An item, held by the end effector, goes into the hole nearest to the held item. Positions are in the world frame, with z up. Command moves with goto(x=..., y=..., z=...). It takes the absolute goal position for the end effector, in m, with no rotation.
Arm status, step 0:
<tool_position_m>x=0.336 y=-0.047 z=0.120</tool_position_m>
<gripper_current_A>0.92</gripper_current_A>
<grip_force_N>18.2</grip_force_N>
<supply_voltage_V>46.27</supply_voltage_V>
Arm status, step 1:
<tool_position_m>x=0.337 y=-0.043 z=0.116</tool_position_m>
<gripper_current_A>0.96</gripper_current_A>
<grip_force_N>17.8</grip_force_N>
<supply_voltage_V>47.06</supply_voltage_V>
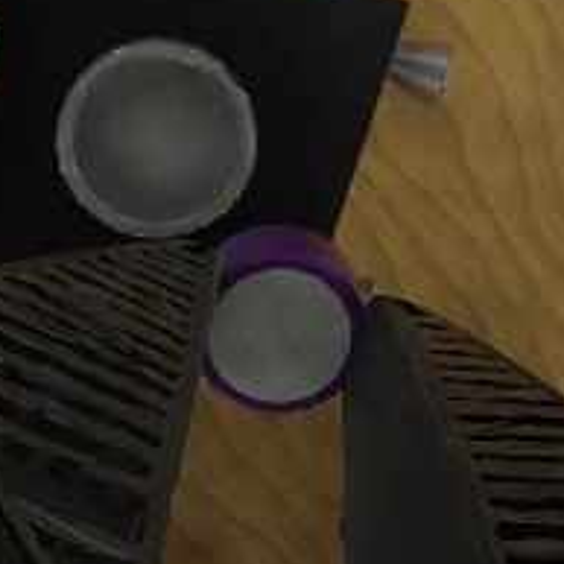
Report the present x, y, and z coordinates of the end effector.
x=0.337 y=-0.043 z=0.116
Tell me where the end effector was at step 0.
x=0.336 y=-0.047 z=0.120
